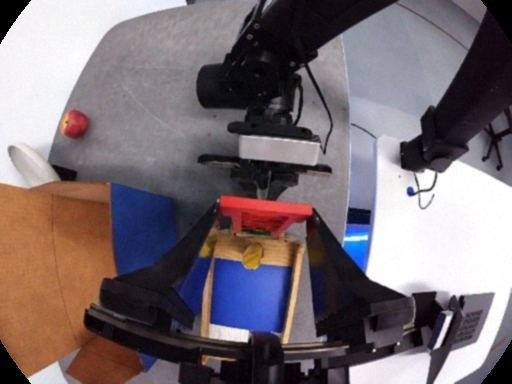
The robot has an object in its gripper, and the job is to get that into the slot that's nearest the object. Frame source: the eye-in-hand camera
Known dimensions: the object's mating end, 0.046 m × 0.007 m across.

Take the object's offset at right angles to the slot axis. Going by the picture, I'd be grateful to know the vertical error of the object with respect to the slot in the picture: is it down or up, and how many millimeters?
Up, 2 mm
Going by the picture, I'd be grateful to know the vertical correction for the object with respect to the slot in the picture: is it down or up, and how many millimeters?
Down, 2 mm
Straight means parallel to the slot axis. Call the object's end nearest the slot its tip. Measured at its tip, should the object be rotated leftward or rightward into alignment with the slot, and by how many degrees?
Rightward, 7°
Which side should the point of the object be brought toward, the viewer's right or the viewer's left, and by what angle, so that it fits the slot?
The viewer's right, 7°
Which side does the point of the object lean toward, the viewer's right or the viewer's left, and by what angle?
The viewer's left, 7°
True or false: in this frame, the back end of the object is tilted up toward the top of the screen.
True
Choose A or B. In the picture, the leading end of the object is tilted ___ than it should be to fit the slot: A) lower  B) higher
A
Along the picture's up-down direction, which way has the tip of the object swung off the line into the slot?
Downward
